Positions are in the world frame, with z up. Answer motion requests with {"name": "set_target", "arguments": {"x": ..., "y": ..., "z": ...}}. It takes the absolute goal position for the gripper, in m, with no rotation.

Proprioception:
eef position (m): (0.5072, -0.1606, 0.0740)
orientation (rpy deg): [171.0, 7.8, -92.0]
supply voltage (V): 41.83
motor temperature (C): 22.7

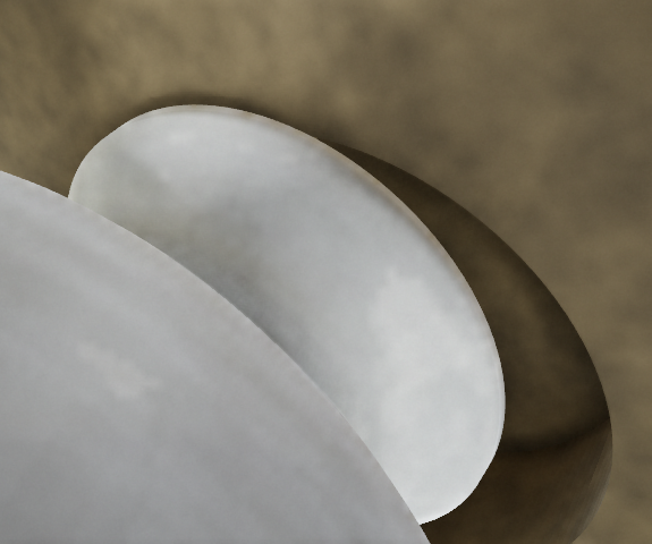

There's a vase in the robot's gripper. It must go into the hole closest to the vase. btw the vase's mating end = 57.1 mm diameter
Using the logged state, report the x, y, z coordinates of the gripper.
(0.5072, -0.1606, 0.0740)
